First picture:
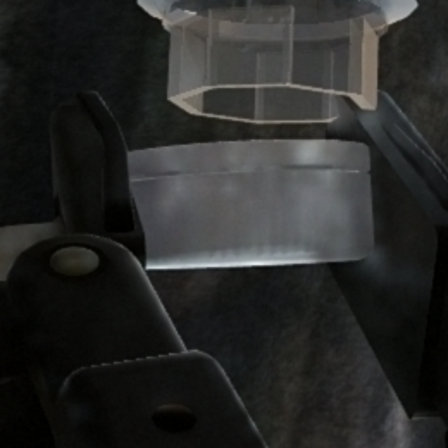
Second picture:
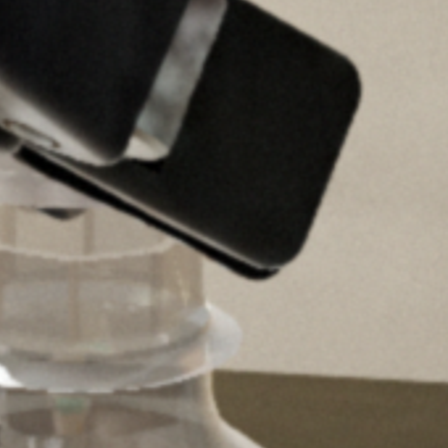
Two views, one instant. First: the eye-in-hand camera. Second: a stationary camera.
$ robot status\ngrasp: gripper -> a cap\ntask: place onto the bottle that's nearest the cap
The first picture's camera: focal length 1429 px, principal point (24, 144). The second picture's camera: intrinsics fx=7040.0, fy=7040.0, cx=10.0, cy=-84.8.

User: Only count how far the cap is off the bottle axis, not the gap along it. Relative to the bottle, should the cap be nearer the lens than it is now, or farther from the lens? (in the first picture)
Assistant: Farther

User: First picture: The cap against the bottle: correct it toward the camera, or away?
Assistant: away

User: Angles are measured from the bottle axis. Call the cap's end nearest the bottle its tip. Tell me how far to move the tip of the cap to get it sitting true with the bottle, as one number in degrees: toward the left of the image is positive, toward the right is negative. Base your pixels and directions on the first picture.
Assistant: -5.1°

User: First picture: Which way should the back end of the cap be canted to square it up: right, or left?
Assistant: It should be canted left.

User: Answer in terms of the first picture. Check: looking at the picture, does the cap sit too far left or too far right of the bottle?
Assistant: Too far left

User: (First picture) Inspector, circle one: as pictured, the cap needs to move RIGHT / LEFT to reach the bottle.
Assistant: Right

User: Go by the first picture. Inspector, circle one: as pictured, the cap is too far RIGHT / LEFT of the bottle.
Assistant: Left

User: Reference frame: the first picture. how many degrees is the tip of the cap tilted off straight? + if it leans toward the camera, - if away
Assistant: +4.5°

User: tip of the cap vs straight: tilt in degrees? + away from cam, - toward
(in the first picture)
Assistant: -4.5°
